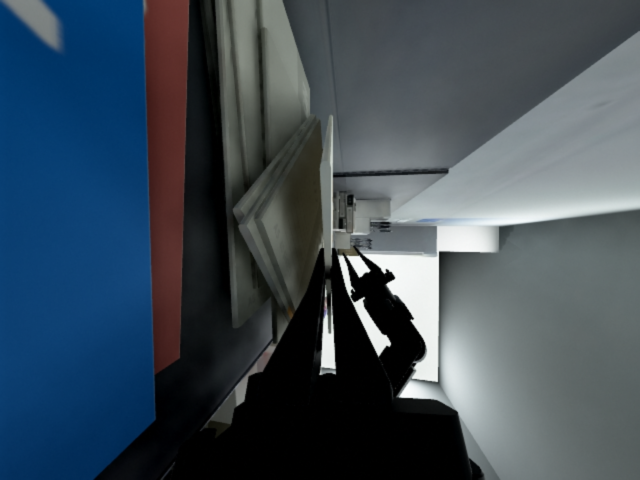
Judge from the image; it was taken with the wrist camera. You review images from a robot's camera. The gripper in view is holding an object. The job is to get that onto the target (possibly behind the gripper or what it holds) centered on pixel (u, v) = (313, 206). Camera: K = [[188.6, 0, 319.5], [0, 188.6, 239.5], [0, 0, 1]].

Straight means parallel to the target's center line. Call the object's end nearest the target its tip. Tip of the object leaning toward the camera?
Yes
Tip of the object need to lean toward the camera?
No
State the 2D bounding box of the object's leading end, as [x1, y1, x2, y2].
[319, 115, 330, 333]
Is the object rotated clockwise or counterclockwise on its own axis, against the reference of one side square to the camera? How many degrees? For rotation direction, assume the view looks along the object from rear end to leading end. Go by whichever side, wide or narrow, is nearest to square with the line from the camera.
27 degrees counterclockwise
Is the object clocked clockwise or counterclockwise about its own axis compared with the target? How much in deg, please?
5 degrees clockwise
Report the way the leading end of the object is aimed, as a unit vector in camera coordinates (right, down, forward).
[-1.00, 0.01, 0.08]
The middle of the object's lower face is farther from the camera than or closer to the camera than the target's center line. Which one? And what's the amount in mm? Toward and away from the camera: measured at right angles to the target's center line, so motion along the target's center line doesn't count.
Hard to tell from this view: probably between 1.0 mm closer and 21.0 mm farther. I'd look again from closer, or from another side.
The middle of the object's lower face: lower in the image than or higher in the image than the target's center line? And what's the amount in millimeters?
2.1 mm higher
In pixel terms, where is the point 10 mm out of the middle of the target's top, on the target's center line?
[323, 206]
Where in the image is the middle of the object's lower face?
[328, 204]
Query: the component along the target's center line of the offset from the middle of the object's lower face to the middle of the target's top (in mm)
15.1
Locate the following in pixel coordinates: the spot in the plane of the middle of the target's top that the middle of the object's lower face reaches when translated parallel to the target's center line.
[314, 204]
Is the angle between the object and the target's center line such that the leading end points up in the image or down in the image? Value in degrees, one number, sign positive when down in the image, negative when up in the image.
1
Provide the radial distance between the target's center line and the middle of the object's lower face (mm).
5.5
